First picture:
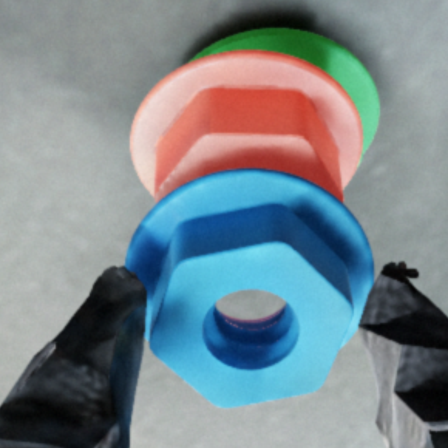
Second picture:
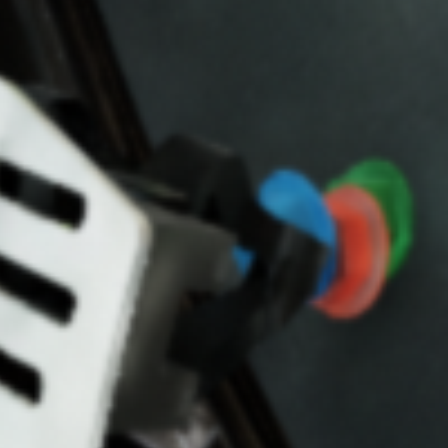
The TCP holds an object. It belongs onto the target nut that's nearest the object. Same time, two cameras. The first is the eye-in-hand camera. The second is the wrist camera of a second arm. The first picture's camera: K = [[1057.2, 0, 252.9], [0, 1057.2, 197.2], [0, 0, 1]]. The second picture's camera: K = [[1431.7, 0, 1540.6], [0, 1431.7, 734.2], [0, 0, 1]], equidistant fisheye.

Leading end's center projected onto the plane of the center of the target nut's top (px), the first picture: [246, 231]
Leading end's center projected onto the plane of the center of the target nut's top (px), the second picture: [320, 233]
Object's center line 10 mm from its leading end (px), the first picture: [250, 317]
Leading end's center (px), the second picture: [297, 236]
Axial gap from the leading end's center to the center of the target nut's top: 0.009 m
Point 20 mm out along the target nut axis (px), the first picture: [255, 313]
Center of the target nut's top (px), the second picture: [314, 255]
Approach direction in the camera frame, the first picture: [-0.04, -0.70, 0.71]
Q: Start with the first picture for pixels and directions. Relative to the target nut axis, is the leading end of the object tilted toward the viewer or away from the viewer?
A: Away
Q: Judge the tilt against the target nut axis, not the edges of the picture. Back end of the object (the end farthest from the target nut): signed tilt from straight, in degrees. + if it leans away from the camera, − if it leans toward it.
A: -17°
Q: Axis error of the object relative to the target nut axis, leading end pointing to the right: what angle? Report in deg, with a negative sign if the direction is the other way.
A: 0
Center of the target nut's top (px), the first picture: [249, 201]
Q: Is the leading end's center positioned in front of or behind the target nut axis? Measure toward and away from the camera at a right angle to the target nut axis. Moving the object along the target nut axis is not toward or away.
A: Behind
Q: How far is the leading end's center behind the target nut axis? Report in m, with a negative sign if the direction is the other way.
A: 0.006
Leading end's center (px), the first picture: [248, 276]
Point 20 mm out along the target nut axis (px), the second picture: [261, 262]
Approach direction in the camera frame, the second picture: [-0.03, -0.34, 0.94]
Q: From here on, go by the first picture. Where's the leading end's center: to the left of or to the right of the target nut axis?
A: Left
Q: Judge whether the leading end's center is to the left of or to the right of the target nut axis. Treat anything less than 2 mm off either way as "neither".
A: neither
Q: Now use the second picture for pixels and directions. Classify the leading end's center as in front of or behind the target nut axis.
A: In front
